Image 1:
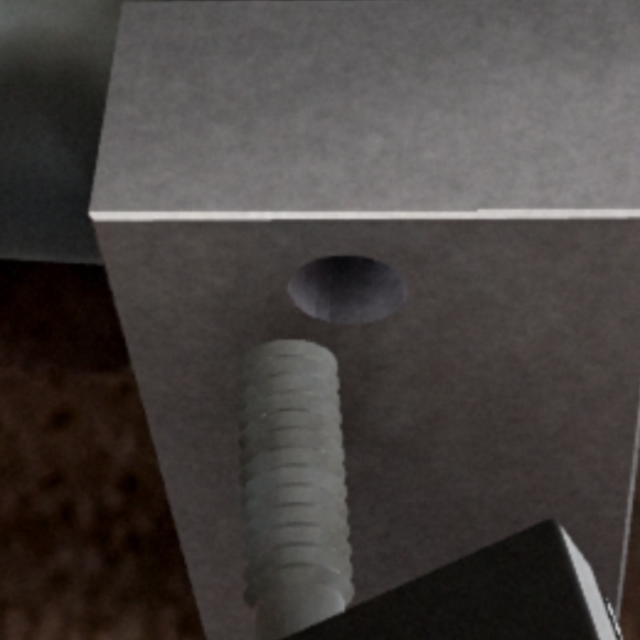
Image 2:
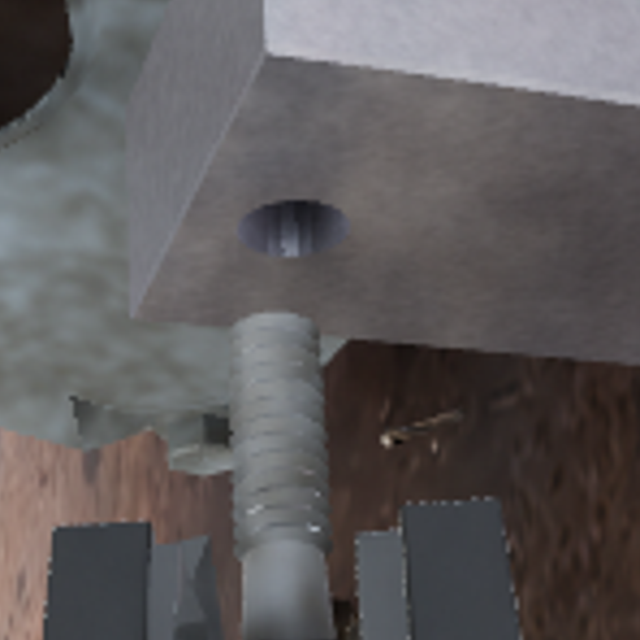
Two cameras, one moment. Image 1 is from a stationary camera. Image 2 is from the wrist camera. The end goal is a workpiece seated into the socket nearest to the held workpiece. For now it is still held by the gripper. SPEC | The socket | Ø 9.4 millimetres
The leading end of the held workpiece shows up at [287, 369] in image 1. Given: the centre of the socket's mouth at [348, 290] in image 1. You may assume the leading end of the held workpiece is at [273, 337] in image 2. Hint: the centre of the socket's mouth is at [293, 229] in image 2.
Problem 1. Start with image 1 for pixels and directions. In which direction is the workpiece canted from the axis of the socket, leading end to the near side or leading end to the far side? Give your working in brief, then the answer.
If it were straight, the workpiece would be seen about 57° from end-on
It's seen about 55° from end-on
Its tail end leans 57 - 55 = 2° to the near side, so its leading end points to the far side
Answer: Far side
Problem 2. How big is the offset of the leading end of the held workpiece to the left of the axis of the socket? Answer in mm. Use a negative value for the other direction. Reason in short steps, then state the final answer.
Leading end at [287, 369], socket at [348, 290]
Gap along the axis ≈ 7.9 mm
Pushed straight in, it lands at [293, 285]
Its miss has a component of 55.3 px left
Scale that way ≈ 12.61 px/mm
Offset = 55.3 / 12.61 = 4.4 mm
Answer: 4.4
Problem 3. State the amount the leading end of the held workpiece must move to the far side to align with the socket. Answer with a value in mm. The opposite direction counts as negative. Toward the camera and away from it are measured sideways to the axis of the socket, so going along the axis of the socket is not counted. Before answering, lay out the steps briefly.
Image 1: leading end at [287, 369], socket at [348, 290]
Image 2: leading end at [273, 337], socket at [293, 229]
Let g be the gap along the axis, d the offset away from image 1's camera, and s the offset to the right in image 1
s ≈ -4.4 mm
In image 1 it looks 6.3 mm out along the axis: 0.82 g + 0.58 d + 0.01 s = 6.3
In image 2 it looks -2.1 mm across the axis (right is positive): 0.91 d + 0.42 s = -2.1
Solving: g = 7.9 mm, d = -0.3 mm
Answer: 0.3
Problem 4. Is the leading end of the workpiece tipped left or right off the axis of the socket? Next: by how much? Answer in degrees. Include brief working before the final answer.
Leading end at [287, 369]
20 mm back along its center line: [299, 604]
If it were straight, that would be at [269, 611]
The difference has a component of 29.2 px right
At about 14.34 px/mm, that's 29.2 / 14.34 = 2.0 mm
Its tail end leans asin(2.0 / 20) = 6° that way, so its leading end points left
Answer: Left, 6°
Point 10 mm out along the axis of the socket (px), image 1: [342, 397]
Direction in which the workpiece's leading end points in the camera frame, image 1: [-0.08, -0.75, 0.66]
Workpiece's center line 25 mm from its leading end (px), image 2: [286, 618]
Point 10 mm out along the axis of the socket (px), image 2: [299, 338]
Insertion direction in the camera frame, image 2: [-0.02, -0.90, 0.43]
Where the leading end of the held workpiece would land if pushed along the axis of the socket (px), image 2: [269, 252]
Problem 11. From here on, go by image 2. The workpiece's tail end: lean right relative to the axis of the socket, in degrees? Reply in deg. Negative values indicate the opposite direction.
0
